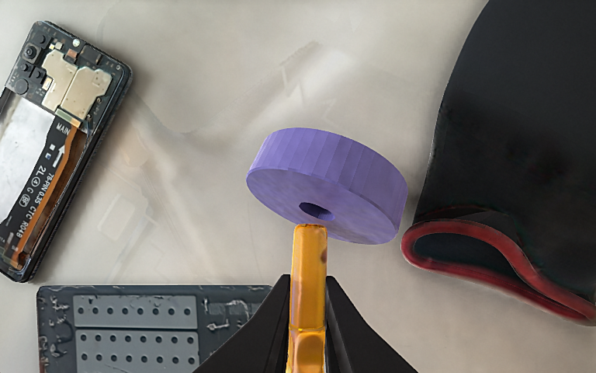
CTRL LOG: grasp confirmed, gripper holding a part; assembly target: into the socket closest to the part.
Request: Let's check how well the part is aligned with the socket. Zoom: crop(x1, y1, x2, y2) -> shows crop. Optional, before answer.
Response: crop(210, 160, 390, 340)
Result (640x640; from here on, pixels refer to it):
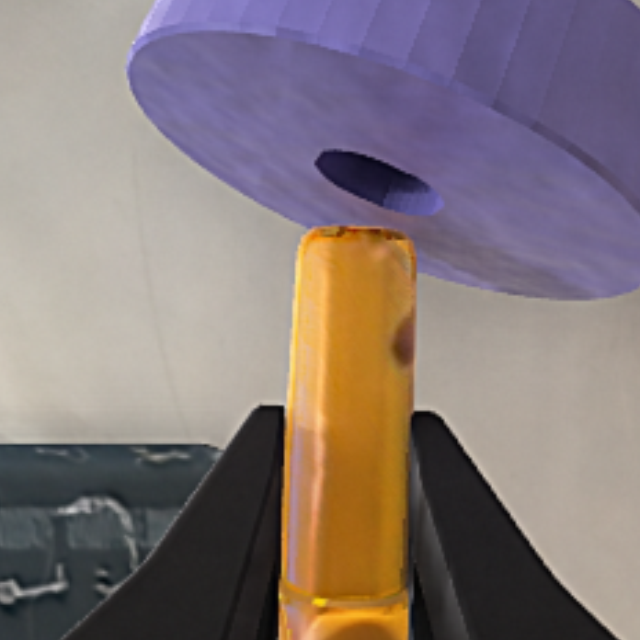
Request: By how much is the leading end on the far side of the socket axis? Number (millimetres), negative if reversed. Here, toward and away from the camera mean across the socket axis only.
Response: +8.5
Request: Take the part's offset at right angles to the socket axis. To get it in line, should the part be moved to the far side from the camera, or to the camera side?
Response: To the camera side, 8.5 mm.
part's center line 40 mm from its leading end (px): (341, 632)
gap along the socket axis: 2.5 mm
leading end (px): (357, 226)
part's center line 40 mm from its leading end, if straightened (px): (202, 621)
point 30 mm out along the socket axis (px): (260, 485)
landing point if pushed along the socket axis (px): (365, 206)
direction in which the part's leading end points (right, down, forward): [0.05, -0.99, 0.16]
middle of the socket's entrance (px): (378, 184)
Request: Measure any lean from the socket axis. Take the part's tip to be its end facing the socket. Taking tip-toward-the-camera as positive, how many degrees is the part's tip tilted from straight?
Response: 14 degrees
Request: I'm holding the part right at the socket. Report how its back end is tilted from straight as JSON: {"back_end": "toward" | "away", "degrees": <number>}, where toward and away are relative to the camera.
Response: {"back_end": "away", "degrees": 14}
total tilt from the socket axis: 23°
